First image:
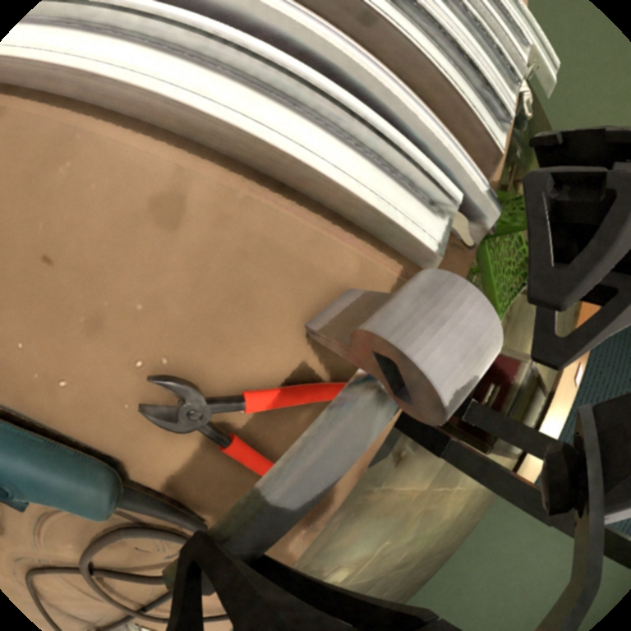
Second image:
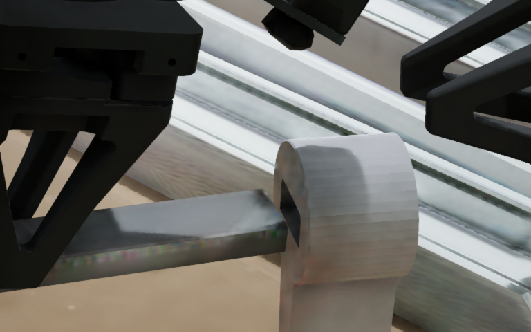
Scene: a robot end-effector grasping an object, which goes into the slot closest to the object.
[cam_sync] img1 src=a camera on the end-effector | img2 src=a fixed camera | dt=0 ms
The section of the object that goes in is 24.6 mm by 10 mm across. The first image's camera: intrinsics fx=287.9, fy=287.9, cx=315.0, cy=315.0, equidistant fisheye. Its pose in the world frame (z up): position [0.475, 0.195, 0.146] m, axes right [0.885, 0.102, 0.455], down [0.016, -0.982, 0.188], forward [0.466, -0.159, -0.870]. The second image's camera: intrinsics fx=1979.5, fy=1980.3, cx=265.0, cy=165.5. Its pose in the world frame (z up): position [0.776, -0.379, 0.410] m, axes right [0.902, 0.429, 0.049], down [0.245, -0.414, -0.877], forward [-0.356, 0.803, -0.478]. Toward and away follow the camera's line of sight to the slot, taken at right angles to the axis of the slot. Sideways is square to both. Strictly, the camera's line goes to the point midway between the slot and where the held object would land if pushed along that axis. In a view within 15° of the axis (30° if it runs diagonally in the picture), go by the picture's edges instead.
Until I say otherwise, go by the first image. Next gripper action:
Tilt the object's back end 8° toward the top of the picture and 5° to the near side, pivoting on its leading end. Roll it 6° counterclockwise, as seen from its back end. Shift the object 2 mm to the near side. Then slide it straight in.
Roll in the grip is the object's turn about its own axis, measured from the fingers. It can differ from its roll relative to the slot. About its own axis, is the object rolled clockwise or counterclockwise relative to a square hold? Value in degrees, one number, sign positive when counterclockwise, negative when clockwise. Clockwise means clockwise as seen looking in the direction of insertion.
-9
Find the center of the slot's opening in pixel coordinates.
(394, 380)
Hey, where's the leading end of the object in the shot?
(382, 390)
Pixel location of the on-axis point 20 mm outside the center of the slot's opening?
(355, 417)
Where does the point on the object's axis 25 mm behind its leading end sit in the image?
(338, 442)
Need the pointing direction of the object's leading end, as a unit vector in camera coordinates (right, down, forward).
[0.66, -0.72, 0.22]
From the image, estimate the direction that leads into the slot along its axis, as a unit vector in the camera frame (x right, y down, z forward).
[0.75, -0.60, 0.26]
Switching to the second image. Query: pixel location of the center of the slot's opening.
(290, 212)
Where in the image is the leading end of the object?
(274, 218)
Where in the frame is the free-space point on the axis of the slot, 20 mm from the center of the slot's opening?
(232, 216)
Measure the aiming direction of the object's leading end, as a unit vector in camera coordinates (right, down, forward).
[0.92, -0.11, 0.37]
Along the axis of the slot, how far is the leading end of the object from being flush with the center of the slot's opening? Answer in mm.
6 mm
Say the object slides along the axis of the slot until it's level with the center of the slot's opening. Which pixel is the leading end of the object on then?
(290, 217)
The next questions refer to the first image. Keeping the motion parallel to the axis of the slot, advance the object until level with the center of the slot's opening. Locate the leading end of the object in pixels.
(392, 380)
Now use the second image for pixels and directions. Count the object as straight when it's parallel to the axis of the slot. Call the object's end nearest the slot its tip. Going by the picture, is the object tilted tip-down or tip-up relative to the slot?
tip-up
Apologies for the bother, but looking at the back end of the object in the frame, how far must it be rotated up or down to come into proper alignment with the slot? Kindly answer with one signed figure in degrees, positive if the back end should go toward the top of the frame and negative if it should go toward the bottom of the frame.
+3°
